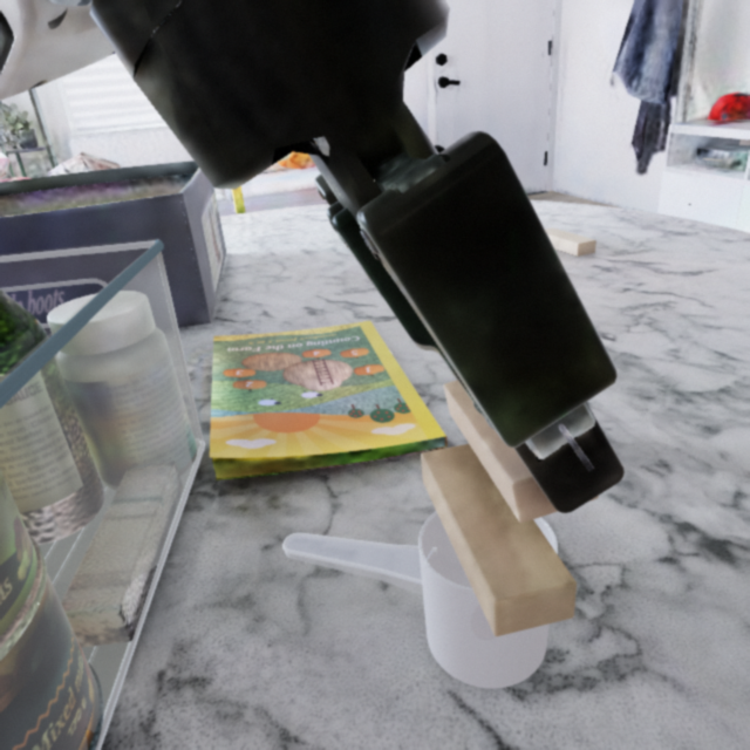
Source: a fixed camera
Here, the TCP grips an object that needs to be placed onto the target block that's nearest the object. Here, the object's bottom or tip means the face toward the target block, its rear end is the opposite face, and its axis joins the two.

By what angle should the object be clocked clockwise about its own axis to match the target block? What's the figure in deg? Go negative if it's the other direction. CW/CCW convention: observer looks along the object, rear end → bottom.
-2
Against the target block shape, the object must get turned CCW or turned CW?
CCW
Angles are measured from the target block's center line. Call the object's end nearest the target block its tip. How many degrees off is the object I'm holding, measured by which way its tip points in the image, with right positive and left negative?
11°
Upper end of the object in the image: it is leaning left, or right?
left
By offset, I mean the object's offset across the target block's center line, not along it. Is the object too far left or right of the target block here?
right
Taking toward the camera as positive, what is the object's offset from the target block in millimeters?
-18.1 mm
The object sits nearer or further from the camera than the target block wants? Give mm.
Further, 18.1 mm.
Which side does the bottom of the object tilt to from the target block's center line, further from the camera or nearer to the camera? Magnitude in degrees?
Nearer, 1 deg
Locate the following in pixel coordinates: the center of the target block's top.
[486, 506]
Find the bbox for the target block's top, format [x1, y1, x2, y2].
[420, 439, 578, 603]
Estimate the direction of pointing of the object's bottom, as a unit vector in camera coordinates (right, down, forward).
[0.26, 0.89, 0.39]
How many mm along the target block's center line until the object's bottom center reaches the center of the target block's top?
10.7 mm
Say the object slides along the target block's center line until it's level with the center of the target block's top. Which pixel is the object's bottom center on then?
[511, 475]
